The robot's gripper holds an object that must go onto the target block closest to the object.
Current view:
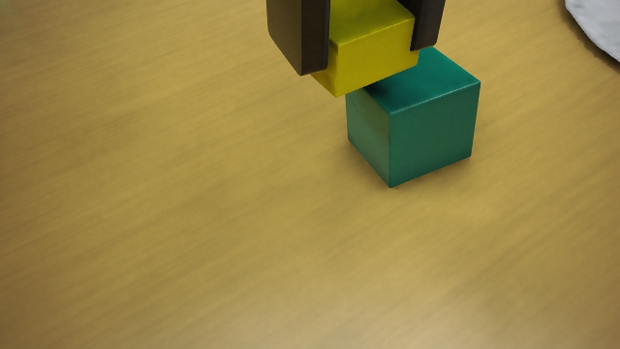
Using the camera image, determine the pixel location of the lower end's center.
x=347, y=56
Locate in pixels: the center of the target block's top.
x=409, y=74
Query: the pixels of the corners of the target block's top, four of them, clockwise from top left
x=341, y=67, x=426, y=40, x=483, y=81, x=389, y=114
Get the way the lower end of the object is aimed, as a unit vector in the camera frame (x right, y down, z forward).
[0.00, 0.70, 0.72]
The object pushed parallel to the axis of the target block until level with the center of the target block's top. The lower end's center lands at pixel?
x=349, y=96
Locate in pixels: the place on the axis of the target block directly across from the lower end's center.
x=410, y=34
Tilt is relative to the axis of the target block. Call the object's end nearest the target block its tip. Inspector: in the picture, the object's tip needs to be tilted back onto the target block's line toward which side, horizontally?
Right
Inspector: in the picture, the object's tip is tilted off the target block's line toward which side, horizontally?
Left
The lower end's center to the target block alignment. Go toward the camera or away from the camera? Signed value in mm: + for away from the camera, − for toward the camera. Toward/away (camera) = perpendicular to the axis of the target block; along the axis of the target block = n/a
10
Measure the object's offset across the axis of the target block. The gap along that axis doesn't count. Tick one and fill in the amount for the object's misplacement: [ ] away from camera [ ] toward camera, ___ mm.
Toward camera, 10 mm
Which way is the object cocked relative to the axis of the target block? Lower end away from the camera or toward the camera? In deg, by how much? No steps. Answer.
away, 3 degrees
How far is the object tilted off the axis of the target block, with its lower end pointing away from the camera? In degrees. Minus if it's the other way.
3
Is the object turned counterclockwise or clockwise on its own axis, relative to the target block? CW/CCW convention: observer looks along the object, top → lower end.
counterclockwise
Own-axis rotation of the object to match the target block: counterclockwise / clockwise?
clockwise
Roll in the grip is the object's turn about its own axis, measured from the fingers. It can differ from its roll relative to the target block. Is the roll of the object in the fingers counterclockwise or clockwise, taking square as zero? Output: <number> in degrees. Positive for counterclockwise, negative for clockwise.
9
